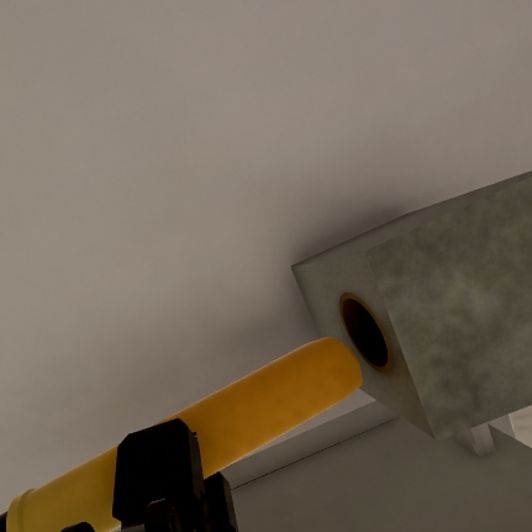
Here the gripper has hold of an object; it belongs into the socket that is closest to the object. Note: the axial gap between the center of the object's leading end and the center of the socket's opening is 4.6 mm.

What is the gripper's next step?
Swing the object's tail end 6 deg toward the top of the picture and 7 deg further from the camera, pivoting on its leading end. Move the object 4.7 mm toward the top of the picture and 6.6 mm nearer to the camera. Then guide it straight in.
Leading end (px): (347, 358)
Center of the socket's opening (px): (363, 332)
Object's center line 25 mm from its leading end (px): (270, 400)
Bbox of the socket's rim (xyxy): [342, 298, 387, 366]
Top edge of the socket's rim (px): (345, 299)
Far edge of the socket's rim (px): (351, 338)
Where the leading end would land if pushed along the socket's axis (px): (363, 351)
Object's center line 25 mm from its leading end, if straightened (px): (265, 392)
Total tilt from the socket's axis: 9 deg
